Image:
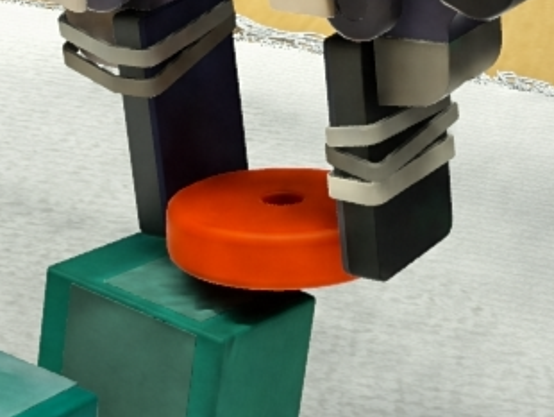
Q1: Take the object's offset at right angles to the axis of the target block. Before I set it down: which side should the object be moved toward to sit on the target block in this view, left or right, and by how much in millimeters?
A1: Left, 15.1 millimeters
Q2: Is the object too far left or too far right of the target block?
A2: right
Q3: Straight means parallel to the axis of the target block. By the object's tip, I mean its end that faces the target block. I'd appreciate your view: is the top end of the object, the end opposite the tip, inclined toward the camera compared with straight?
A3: No
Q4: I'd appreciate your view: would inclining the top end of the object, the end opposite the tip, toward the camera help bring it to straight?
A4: Yes
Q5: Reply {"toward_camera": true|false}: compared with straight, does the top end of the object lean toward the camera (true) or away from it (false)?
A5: {"toward_camera": false}
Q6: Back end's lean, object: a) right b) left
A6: b
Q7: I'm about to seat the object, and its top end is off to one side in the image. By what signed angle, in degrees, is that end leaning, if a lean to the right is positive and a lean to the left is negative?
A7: -8°
